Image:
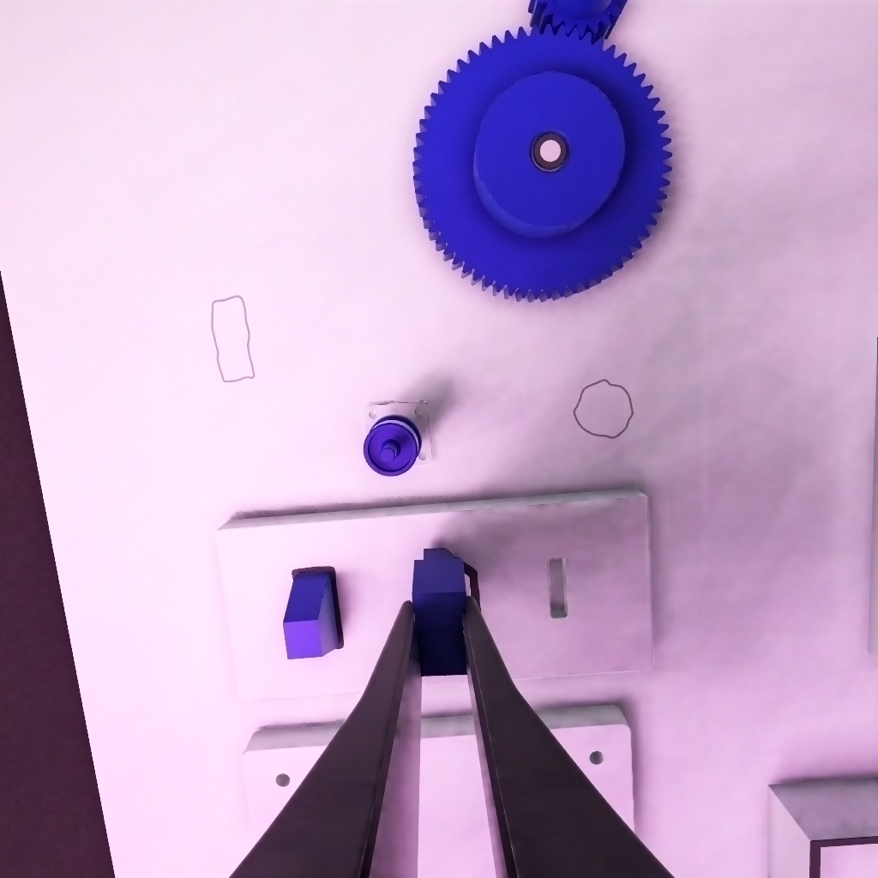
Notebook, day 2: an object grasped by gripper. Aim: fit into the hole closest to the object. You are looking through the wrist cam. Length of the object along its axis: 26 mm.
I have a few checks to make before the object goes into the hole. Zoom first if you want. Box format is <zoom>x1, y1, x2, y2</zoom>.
<zoom>360, 470, 550, 660</zoom>
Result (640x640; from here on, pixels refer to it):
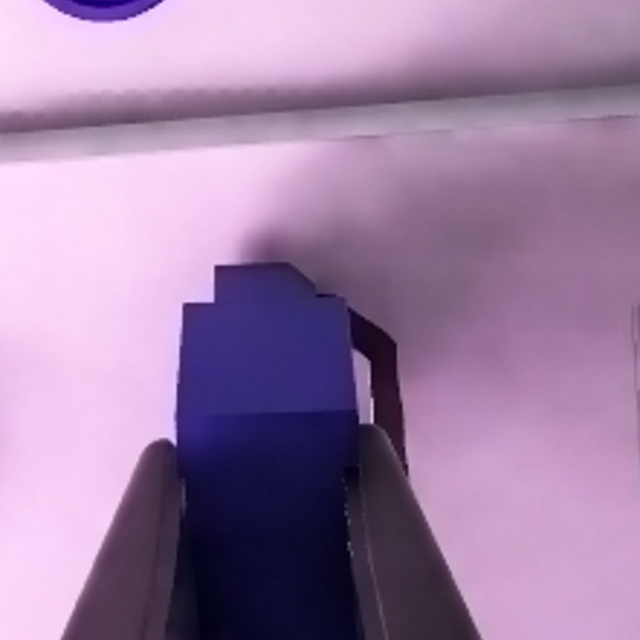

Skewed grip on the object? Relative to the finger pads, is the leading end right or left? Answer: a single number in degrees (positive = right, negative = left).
0

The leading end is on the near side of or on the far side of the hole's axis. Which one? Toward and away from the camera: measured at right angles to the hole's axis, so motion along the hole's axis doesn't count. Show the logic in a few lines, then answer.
Leading end at (268, 358), hole at (315, 431)
Gap along the axis ≈ 2.1 mm
Pushed straight in, it lands at (268, 348)
Its miss has a component of 84.2 px to the near side
Scale that way ≈ 11.78 px/mm
Offset = 84.2 / 11.78 = 7.1 mm
Final answer: Near side

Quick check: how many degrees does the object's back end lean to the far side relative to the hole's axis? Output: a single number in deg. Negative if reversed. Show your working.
Leading end at (268, 358)
20 mm back along its center line: (271, 500)
If it were straight, that would be at (267, 470)
The difference has a component of 30.8 px to the far side
At about 13.66 px/mm, that's 30.8 / 13.66 = 2.3 mm
Its back end leans asin(2.3 / 20) = 7° that way, so its leading end points to the near side
Final answer: 7
